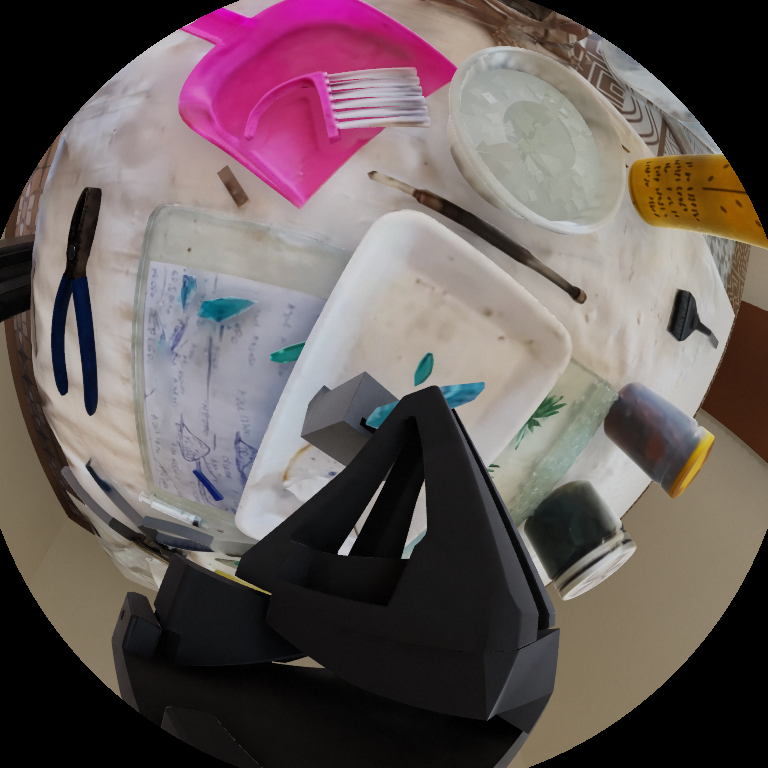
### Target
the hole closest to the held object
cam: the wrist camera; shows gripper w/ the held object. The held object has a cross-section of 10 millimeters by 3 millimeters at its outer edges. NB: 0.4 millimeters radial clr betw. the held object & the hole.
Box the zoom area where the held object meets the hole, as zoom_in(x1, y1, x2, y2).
zoom_in(320, 380, 420, 480)
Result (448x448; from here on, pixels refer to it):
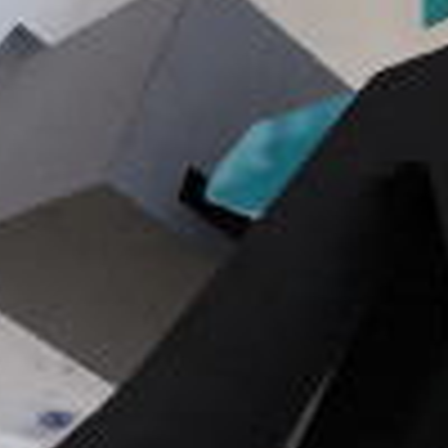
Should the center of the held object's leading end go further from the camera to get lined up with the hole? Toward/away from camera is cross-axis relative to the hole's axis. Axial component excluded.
Yes
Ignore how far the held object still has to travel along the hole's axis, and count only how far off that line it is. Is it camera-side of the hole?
Yes.
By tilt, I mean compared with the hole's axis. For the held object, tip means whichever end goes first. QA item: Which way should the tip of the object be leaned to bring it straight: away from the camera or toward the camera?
The tip should be leaned 11° away from the camera.
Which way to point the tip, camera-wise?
Away from the camera.
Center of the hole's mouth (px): [225, 213]
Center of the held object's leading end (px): [213, 191]
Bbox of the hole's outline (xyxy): [176, 164, 272, 260]
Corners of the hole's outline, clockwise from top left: [190, 164], [272, 226], [260, 260], [176, 198]
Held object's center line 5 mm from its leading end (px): [254, 179]
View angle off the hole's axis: 41 degrees
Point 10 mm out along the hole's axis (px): [295, 191]
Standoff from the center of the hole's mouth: 1.8 mm
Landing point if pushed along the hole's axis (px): [201, 195]
